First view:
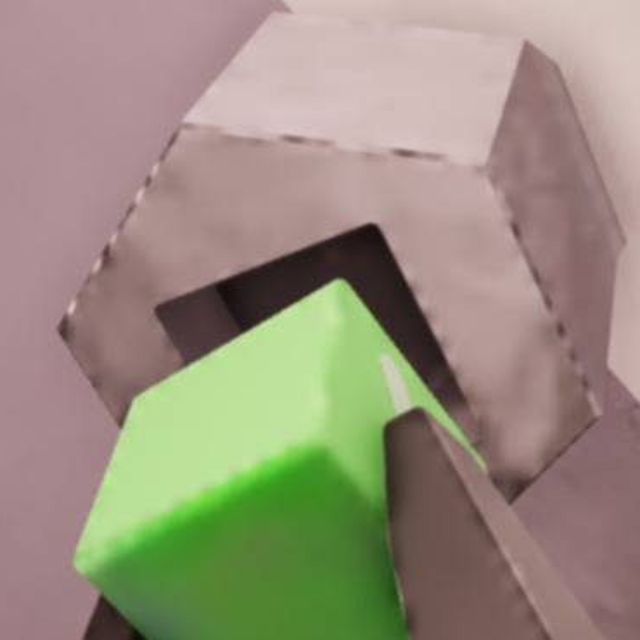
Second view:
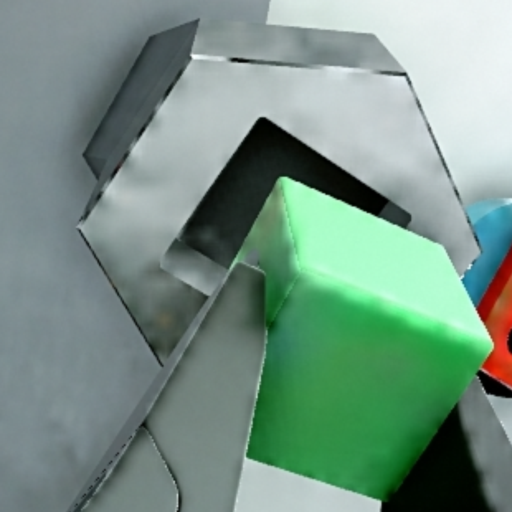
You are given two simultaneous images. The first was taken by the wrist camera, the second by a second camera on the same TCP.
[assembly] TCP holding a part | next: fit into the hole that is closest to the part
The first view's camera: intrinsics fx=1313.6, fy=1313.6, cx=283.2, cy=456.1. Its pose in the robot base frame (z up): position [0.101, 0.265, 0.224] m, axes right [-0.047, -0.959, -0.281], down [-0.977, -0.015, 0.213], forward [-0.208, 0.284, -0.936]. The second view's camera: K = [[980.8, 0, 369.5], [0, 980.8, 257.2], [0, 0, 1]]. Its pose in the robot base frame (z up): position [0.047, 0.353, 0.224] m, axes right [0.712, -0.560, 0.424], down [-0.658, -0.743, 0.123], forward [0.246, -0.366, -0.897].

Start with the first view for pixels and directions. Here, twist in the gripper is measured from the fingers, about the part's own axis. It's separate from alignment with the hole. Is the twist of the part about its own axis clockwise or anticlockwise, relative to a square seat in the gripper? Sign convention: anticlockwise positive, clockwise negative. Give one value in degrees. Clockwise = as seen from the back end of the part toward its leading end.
1
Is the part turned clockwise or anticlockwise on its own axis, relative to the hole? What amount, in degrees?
anticlockwise, 8 degrees
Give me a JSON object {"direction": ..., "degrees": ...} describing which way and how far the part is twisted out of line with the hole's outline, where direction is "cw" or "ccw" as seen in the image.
{"direction": "ccw", "degrees": 8}
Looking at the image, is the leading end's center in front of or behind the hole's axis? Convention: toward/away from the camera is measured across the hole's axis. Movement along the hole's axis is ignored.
in front
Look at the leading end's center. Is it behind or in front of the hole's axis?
in front
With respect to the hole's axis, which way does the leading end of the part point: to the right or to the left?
left
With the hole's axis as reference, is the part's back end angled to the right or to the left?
right
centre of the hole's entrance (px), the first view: x=317, y=373
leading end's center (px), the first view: x=310, y=431
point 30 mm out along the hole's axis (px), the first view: x=250, y=529
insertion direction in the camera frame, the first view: [0.24, -0.57, 0.79]
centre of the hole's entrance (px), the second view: x=286, y=240
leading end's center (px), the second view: x=320, y=286
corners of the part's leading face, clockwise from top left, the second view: x=279, y=172, x=445, y=245, x=356, y=386, x=195, y=328
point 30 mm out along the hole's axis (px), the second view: x=296, y=319
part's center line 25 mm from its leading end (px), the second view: x=346, y=385
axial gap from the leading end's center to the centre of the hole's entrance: 17 mm
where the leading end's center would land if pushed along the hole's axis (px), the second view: x=312, y=246
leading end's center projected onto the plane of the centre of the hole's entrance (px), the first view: x=343, y=352
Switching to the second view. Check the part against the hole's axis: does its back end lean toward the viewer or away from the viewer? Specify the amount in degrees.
away, 7 degrees
